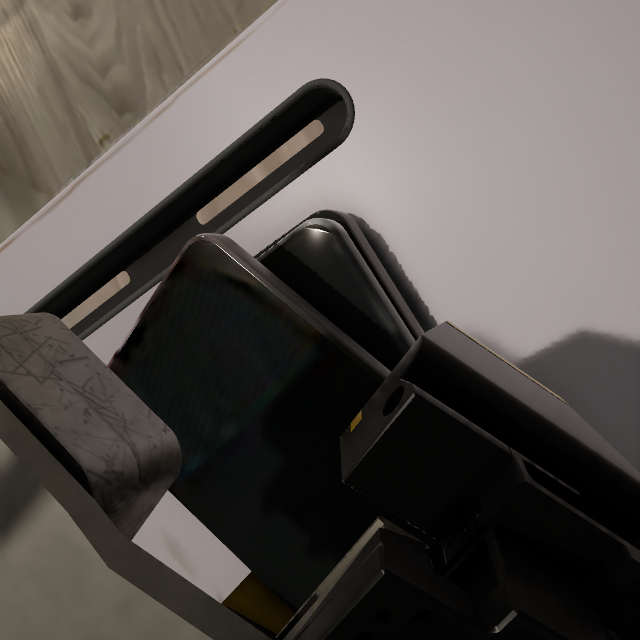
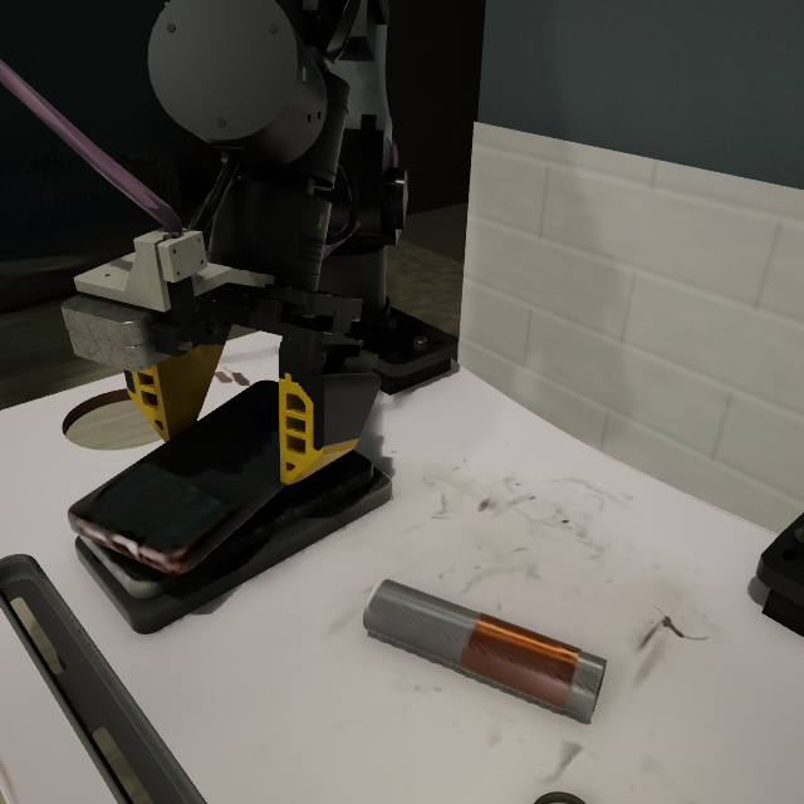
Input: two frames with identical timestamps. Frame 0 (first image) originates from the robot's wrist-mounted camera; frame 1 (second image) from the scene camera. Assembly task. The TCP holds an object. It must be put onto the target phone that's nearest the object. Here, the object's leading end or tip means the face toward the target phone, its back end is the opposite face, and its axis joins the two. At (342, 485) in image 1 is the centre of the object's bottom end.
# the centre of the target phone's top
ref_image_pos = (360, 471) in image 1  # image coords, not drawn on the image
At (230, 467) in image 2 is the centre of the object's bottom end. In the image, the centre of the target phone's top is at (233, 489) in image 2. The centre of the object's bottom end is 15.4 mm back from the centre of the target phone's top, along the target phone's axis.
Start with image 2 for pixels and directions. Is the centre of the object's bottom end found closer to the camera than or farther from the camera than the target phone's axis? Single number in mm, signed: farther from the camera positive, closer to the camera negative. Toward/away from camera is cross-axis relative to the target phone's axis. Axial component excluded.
0
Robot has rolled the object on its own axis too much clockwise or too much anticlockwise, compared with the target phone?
anticlockwise
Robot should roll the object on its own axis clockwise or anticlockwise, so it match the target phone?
clockwise
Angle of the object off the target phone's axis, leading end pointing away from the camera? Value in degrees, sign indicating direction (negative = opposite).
-1
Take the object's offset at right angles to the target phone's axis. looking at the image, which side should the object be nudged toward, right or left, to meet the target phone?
right
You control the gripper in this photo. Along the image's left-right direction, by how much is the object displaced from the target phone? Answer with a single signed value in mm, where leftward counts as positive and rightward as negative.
+1 mm
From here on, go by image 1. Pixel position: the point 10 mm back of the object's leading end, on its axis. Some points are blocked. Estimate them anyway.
(331, 496)
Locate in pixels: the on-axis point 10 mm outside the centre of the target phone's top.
(350, 481)
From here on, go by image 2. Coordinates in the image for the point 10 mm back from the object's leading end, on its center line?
(228, 451)
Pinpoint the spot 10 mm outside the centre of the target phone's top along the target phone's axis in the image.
(232, 474)
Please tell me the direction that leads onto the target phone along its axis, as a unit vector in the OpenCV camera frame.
[-0.02, 0.86, 0.50]
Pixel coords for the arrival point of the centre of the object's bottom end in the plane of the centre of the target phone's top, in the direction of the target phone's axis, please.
(232, 490)
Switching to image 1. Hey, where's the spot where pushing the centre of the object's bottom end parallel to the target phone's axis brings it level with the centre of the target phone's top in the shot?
(359, 469)
